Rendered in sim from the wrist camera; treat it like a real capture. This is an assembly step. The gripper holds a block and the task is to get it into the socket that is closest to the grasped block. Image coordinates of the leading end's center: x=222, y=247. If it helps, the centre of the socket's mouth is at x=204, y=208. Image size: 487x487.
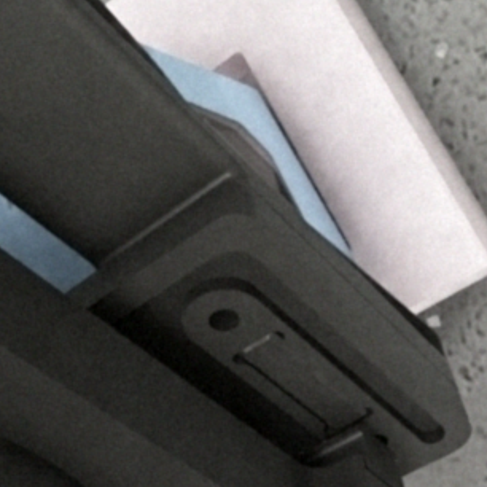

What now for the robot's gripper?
Shift the block 9.5 mm toward the top of the picture and 7.1 mm to the far side. Then slide it straight in.

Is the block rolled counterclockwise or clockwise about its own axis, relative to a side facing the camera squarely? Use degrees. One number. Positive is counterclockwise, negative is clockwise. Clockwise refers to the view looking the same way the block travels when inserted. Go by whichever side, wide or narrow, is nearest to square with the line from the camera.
30.1

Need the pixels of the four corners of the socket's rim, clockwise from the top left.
x=77, y=172, x=240, y=49, x=352, y=250, x=169, y=360

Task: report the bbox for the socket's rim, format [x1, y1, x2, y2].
[77, 49, 352, 360]

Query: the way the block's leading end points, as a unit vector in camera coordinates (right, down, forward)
[0.44, -0.02, 0.90]

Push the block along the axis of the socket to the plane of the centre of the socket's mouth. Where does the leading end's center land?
x=227, y=247
